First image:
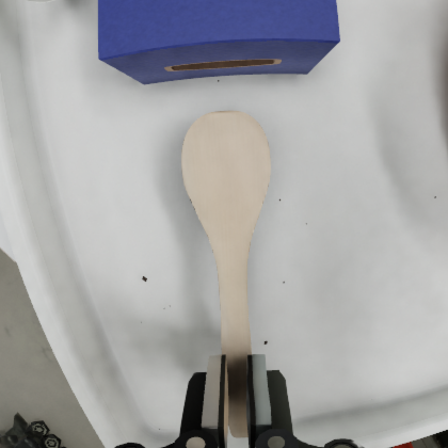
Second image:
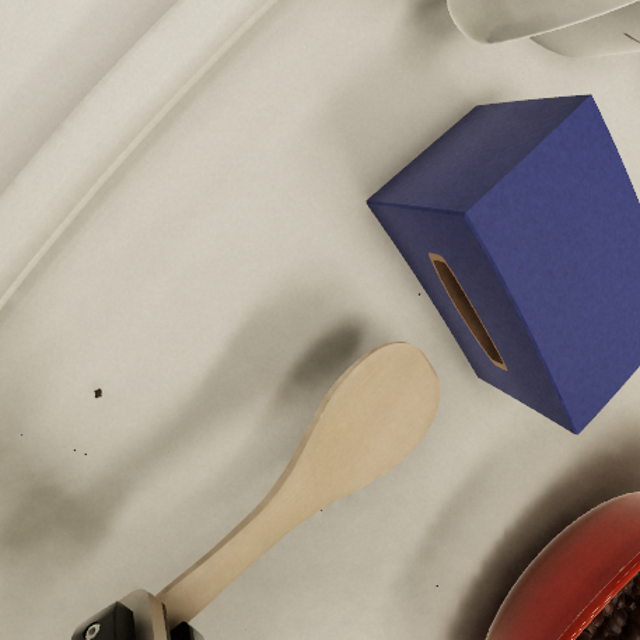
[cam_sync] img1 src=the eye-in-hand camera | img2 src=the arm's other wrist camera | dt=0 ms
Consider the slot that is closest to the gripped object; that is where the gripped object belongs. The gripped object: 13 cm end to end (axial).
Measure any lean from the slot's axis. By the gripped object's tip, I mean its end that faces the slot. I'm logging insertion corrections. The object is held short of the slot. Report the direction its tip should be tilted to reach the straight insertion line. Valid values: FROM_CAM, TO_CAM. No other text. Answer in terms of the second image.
TO_CAM

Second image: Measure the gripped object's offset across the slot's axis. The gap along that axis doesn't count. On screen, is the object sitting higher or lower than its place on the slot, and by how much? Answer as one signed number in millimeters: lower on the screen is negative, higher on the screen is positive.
-2 mm

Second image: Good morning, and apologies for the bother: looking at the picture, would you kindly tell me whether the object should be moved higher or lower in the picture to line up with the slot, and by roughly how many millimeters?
Higher, by 2 mm

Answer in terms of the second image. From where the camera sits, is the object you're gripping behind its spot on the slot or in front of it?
In front

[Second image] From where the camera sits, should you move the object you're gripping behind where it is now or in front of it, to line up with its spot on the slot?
Behind

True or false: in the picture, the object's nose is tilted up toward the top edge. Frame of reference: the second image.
True
